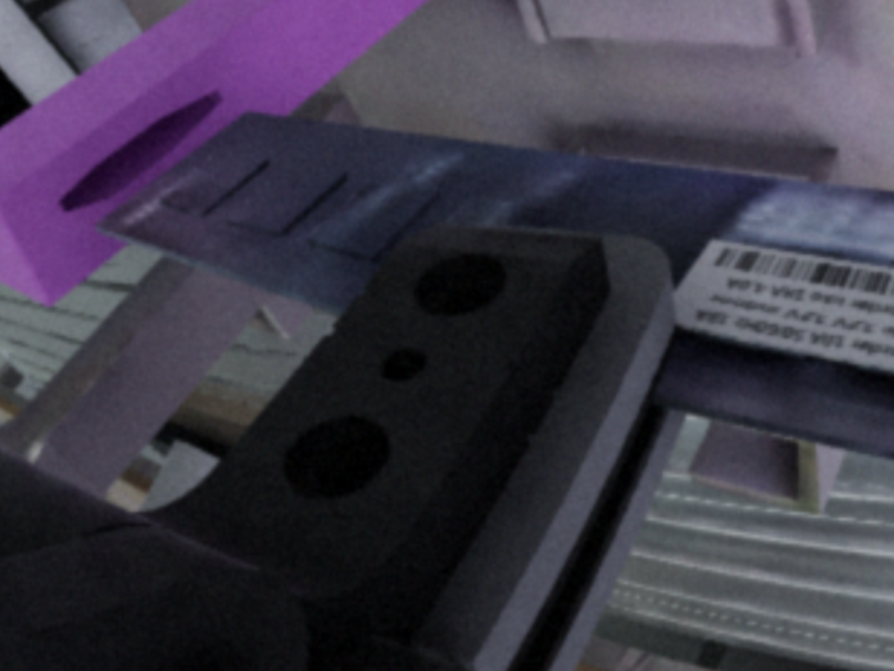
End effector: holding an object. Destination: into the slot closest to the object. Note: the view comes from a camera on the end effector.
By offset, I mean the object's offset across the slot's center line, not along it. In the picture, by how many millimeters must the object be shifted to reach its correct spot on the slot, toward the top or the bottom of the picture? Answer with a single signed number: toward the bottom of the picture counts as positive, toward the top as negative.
-2 mm
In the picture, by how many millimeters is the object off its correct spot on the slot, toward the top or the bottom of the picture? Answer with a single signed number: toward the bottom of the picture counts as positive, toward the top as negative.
+2 mm
